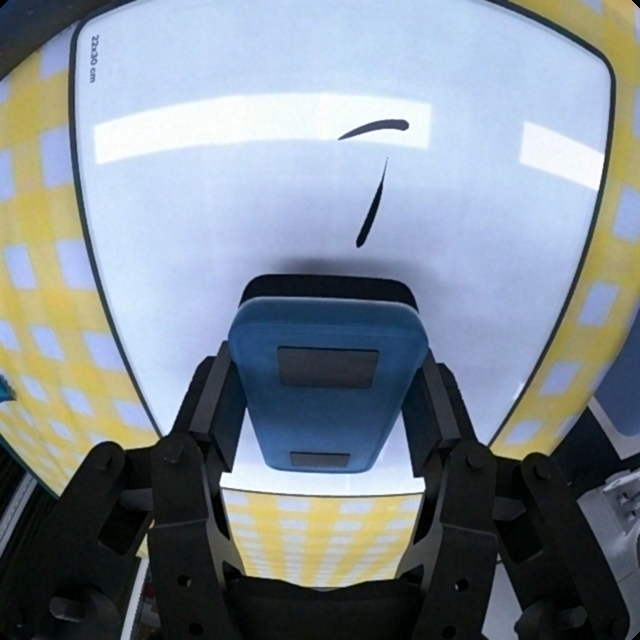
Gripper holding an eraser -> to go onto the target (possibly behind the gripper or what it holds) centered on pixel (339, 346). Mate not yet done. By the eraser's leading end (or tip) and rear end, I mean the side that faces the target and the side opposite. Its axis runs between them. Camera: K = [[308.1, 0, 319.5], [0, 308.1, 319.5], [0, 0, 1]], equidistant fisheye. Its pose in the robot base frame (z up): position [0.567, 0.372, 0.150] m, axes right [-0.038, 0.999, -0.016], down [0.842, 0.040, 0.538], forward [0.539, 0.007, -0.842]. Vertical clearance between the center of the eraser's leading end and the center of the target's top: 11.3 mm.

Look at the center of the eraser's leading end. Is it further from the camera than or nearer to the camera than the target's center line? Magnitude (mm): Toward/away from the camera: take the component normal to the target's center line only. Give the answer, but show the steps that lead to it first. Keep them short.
Leading end at (323, 382), target at (339, 346)
Gap along the axis ≈ 11.3 mm
Pushed straight on, it lands at (323, 365)
Its miss has a component of 18.7 px further from the camera
Scale that way ≈ 1.73 px/mm
Offset = 18.7 / 1.73 = 10.8 mm
Answer: further, 10.8 mm
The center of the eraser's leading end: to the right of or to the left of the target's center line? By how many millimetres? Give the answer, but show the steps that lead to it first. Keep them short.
Leading end at (323, 382), target at (339, 346)
Gap along the axis ≈ 11.3 mm
Pushed straight on, it lands at (323, 365)
Its miss has a component of 16.4 px to the left
Scale that way ≈ 2.25 px/mm
Offset = 16.4 / 2.25 = 7.3 mm
Answer: left, 7.3 mm
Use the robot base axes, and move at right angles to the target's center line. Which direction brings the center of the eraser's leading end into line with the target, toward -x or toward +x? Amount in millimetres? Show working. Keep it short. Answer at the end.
Move to the right ≈ 7.3 mm, along [-0.08, 1.00, 0.00]
Move further from the camera ≈ -10.8 mm, along [1.00, 0.08, 0.00]
x: 7.3 × -0.08 + -10.8 × 1.0 = -11.4 mm
Answer: -x, 11.4 mm
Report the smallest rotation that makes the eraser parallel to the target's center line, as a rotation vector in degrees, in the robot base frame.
[0, -11, 0]
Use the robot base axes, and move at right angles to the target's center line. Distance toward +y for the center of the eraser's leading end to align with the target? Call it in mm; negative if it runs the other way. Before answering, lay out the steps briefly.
Move to the right ≈ 7.3 mm, along [-0.08, 1.00, 0.00]
Move further from the camera ≈ -10.8 mm, along [1.00, 0.08, 0.00]
y: 7.3 × 1.0 + -10.8 × 0.08 = 6.4 mm
Answer: 6.4
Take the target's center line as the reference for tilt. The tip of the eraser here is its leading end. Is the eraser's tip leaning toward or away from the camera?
It's leaning toward the camera.
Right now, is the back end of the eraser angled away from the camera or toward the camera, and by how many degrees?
Away from the camera, 11 degrees
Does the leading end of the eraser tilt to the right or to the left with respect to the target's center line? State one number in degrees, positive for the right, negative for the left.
1
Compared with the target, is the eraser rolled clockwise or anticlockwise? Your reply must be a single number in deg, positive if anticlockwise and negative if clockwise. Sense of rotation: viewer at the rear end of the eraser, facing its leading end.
0
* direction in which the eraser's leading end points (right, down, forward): [0.03, -0.68, 0.73]
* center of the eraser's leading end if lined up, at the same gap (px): (340, 363)
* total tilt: 11 deg
